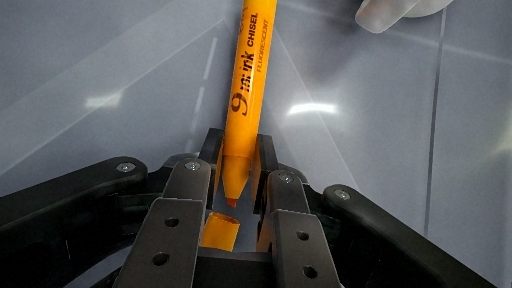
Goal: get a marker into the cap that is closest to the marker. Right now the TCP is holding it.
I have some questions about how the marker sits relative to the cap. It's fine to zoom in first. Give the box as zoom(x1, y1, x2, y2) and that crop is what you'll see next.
zoom(190, 150, 290, 250)
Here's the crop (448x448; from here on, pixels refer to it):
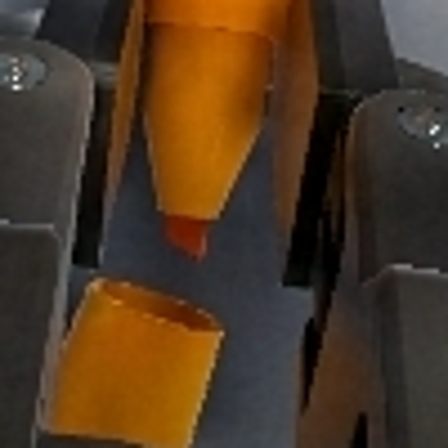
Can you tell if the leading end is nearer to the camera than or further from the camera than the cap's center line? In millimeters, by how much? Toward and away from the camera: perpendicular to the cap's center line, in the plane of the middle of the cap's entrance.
Hard to tell from this view: probably between 2 mm nearer and 10 mm further. A closer look or another angle would help.
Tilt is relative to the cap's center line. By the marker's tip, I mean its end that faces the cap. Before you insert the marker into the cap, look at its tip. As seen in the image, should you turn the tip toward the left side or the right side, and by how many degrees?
The left side, 12 degrees
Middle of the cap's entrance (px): [157, 304]
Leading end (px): [187, 258]
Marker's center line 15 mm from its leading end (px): [205, 126]
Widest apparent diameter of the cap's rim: 121 px
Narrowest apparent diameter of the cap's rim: 23 px
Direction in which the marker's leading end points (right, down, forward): [-0.13, 0.99, -0.10]
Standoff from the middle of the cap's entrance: 6 mm
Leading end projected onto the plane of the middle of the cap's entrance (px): [169, 307]
